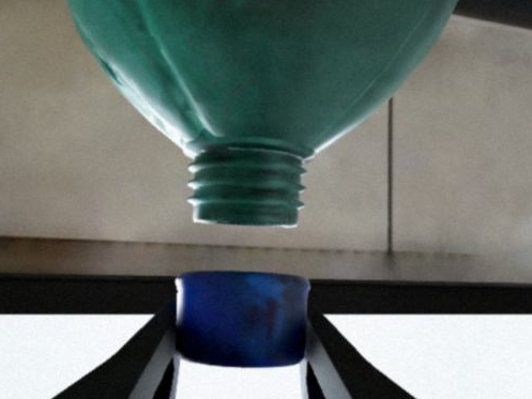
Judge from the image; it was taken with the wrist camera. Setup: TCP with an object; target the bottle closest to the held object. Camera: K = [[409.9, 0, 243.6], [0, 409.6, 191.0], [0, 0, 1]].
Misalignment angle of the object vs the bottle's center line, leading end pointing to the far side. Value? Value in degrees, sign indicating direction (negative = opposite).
+10.1
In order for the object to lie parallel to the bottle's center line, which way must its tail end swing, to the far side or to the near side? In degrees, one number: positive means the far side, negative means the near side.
+10.1
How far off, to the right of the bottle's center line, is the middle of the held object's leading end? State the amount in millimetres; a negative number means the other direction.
+0.1
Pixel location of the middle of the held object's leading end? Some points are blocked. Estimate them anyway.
[243, 277]
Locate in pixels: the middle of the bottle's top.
[245, 224]
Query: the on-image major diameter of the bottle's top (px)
105
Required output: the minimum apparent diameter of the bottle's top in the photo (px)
3
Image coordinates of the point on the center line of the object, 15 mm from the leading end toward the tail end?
[240, 337]
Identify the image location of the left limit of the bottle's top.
[192, 221]
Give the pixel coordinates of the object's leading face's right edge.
[309, 279]
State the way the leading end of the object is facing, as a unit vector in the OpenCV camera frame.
[0.04, -0.96, 0.28]
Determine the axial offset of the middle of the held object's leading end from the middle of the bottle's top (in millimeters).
13.8
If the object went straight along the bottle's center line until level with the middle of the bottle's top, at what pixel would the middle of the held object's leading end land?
[245, 224]
